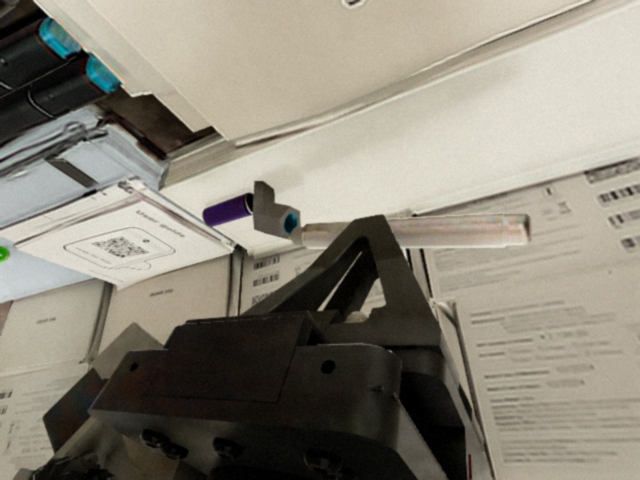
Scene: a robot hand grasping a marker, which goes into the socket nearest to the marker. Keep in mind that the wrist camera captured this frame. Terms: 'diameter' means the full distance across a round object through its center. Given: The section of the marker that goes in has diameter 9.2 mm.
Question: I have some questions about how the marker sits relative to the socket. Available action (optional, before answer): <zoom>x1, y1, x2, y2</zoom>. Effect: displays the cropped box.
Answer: <zoom>250, 190, 350, 290</zoom>
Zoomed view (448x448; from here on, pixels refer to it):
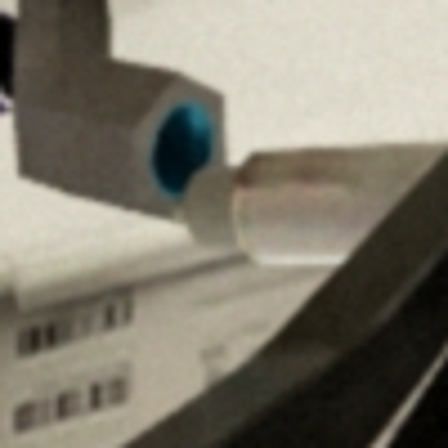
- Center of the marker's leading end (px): (173, 209)
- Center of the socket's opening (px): (183, 149)
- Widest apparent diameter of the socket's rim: 91 px
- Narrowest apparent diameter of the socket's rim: 57 px
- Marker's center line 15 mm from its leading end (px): (280, 205)
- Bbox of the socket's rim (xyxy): [153, 104, 211, 194]
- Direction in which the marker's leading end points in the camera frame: [-0.82, 0.02, 0.57]
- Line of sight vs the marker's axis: 50°
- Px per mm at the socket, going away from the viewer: 5.4
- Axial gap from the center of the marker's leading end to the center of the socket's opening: 2 mm
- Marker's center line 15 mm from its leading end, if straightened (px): (279, 236)
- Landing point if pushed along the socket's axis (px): (157, 204)
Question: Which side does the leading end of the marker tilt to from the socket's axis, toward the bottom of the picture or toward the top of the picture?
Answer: Down
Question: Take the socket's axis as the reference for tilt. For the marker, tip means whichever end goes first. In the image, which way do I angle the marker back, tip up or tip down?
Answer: Tip up
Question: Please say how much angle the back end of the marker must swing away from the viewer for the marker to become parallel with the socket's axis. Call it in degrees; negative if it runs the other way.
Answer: 3
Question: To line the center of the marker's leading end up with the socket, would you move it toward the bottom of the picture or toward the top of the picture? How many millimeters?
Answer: 7 mm up
